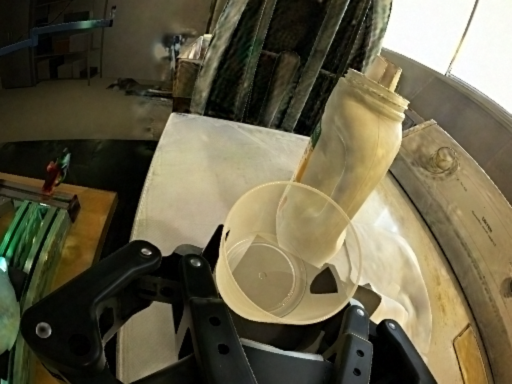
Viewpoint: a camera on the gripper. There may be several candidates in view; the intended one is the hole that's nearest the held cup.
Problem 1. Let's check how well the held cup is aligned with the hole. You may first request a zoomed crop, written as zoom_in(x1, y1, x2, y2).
zoom_in(110, 110, 360, 360)
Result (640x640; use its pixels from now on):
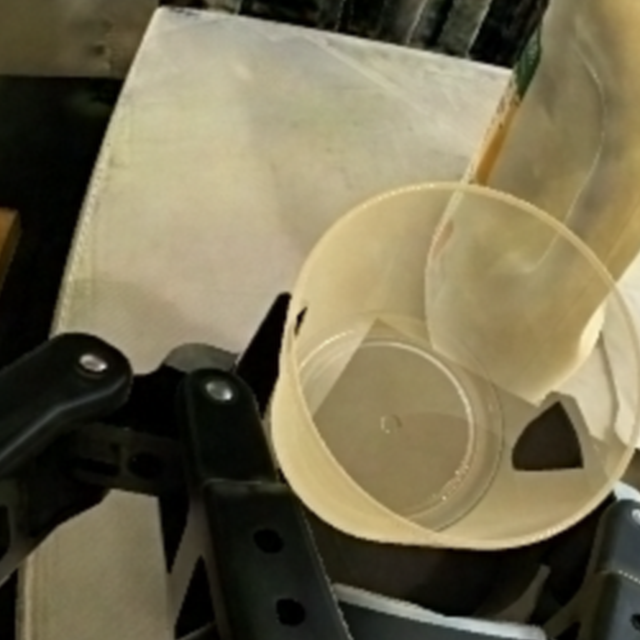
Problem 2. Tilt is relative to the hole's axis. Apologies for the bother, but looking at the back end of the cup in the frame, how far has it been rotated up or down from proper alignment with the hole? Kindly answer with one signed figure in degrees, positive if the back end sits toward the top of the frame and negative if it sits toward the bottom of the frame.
-13°
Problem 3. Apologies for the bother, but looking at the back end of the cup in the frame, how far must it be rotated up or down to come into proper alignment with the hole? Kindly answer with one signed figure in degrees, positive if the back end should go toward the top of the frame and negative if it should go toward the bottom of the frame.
+13°
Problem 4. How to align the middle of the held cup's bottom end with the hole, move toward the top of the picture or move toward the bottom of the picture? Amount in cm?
1.7 cm down
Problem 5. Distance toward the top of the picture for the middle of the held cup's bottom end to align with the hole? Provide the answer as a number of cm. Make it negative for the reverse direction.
-1.7
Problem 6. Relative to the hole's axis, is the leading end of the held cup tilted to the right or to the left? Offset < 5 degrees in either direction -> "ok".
ok
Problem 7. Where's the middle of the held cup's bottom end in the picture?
(389, 425)
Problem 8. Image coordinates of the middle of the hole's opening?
(446, 514)
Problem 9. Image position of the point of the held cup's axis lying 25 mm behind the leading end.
(420, 400)
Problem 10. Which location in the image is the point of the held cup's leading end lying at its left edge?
(275, 409)
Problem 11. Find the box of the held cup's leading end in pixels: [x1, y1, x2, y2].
[275, 322, 493, 537]
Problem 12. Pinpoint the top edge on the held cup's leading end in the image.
(393, 322)
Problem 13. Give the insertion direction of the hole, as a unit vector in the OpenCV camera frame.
[-0.28, 0.70, 0.65]
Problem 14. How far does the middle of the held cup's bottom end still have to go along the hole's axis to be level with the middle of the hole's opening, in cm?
1.9 cm
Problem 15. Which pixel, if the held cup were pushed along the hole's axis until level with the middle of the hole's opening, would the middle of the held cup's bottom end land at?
(368, 452)
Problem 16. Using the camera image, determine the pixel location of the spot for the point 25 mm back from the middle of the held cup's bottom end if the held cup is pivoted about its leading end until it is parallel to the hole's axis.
(424, 378)
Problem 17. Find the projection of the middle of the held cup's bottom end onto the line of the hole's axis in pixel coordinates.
(476, 492)
